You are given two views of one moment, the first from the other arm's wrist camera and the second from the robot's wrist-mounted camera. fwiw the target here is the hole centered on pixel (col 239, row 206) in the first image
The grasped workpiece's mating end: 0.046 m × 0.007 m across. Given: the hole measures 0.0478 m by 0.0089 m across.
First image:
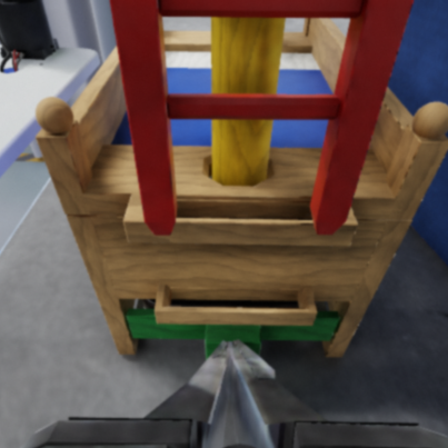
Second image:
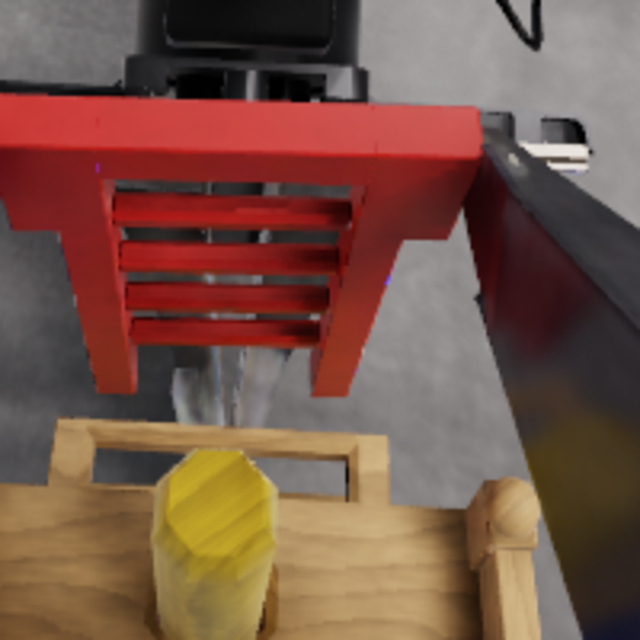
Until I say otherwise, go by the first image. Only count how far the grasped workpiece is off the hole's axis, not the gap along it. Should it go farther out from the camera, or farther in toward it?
Farther out from the camera, 13.6 mm.

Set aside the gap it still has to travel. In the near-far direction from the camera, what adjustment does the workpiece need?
Move it farther from the camera.

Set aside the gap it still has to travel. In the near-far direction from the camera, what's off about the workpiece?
It's too near the camera.

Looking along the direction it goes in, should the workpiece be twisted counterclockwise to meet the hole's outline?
No.

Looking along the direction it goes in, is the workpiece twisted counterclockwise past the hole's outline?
Yes.

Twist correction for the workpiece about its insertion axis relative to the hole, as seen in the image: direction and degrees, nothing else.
clockwise 1.9°

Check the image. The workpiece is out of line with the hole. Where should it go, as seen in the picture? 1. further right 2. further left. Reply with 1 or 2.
2

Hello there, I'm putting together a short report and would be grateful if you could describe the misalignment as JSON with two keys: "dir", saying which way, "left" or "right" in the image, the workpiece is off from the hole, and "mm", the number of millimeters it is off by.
{"dir": "right", "mm": 1.5}

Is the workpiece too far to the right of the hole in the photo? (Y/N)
Y

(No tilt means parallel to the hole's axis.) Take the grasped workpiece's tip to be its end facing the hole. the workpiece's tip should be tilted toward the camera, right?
no
